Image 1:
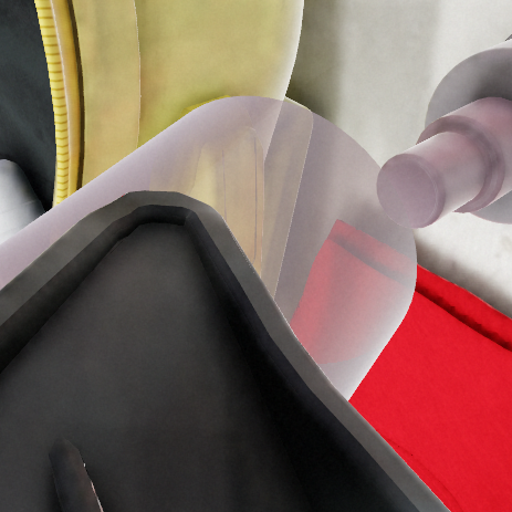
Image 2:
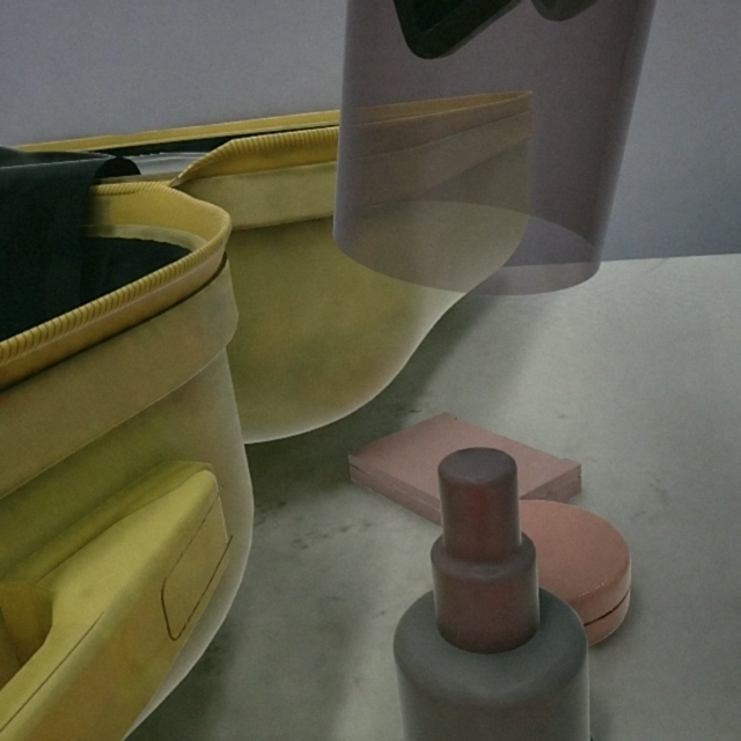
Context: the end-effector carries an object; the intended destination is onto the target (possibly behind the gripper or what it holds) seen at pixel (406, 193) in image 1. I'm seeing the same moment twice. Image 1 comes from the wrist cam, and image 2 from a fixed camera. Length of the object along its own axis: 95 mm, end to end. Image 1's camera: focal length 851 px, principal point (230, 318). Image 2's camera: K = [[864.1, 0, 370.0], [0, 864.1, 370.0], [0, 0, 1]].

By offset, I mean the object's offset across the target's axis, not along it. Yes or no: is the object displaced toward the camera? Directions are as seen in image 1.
Yes

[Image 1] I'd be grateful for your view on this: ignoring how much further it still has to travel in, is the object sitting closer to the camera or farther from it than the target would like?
closer

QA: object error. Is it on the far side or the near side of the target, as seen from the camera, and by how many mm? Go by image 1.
Near side, 3.7 mm

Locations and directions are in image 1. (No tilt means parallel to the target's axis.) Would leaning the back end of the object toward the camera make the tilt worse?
Yes

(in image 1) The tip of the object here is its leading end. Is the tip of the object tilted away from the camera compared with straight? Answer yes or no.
yes

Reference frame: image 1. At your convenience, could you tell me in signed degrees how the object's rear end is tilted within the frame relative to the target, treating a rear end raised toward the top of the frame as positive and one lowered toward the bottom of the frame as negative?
-12°

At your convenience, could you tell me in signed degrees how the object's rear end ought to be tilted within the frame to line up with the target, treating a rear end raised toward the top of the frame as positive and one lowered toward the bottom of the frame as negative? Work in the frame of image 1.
+12°

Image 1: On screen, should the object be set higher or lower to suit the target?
lower
